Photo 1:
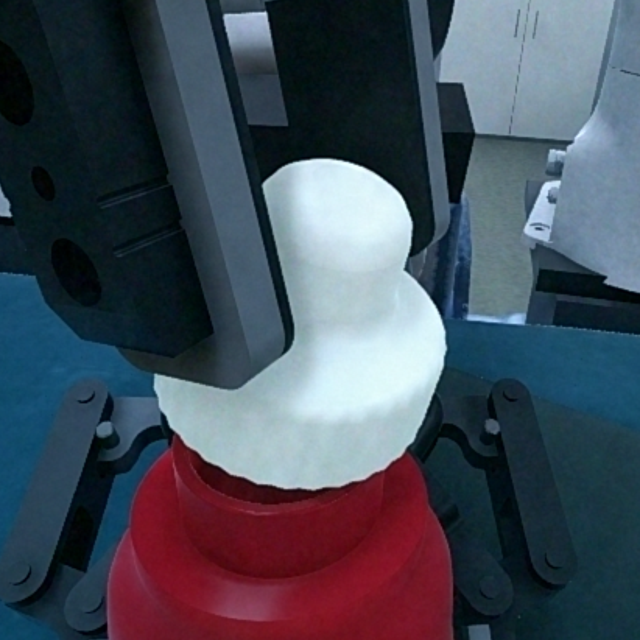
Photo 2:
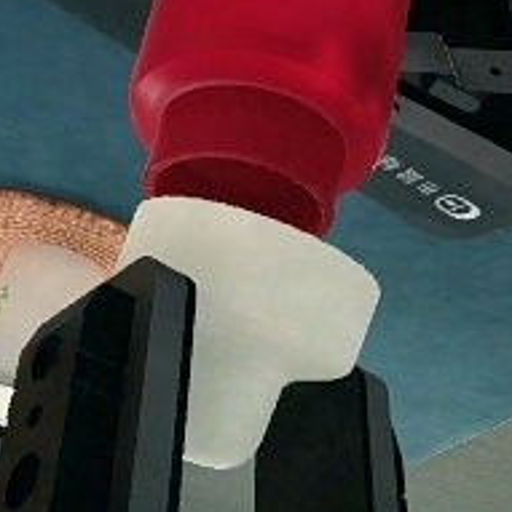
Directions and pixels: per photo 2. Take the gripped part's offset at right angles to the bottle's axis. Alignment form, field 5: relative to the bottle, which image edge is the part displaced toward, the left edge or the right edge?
Right edge
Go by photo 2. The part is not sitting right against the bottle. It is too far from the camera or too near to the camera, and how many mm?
Too far from the camera, by 1.8 mm.
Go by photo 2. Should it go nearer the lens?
Yes
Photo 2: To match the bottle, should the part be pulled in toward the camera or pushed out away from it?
Pulled in
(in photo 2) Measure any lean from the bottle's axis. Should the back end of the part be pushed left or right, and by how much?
Right, 8°
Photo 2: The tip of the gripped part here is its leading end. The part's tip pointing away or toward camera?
toward
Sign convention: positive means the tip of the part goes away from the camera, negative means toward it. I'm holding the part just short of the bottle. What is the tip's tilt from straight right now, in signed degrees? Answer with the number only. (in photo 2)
-11
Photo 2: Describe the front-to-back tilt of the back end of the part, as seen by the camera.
Leaning away from the camera
